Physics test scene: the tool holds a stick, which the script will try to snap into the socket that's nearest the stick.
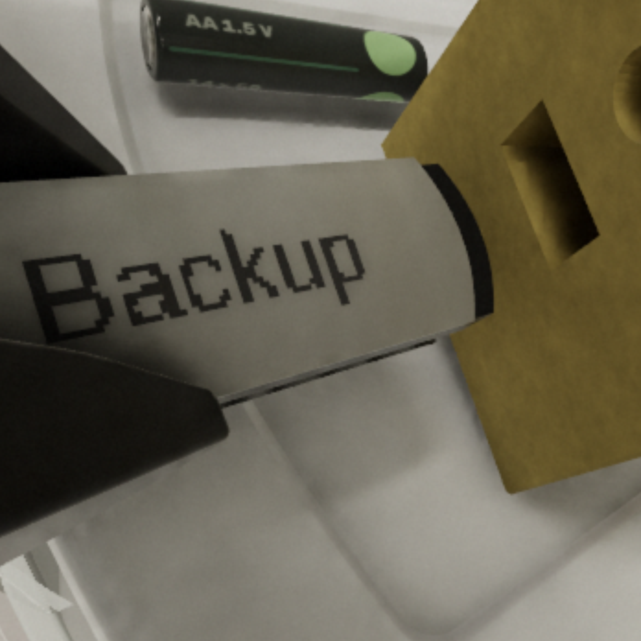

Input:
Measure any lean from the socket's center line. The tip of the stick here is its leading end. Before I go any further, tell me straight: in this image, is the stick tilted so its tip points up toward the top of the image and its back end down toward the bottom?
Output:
Yes
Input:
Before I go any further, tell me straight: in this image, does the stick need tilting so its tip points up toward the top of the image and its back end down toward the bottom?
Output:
No
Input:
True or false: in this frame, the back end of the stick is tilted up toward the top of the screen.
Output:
False
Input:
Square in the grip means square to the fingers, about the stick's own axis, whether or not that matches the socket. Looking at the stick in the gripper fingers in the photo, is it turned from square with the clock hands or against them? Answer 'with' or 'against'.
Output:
with
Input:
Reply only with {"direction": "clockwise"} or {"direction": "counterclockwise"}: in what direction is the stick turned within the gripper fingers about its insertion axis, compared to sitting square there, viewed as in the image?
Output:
{"direction": "clockwise"}
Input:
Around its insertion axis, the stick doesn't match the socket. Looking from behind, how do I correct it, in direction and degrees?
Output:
Counter-clockwise by 5°
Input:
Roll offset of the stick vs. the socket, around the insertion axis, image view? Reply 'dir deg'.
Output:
cw 5
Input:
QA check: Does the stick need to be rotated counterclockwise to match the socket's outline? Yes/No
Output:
Yes
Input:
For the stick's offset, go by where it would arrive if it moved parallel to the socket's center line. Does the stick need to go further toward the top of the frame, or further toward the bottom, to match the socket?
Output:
Further toward the top
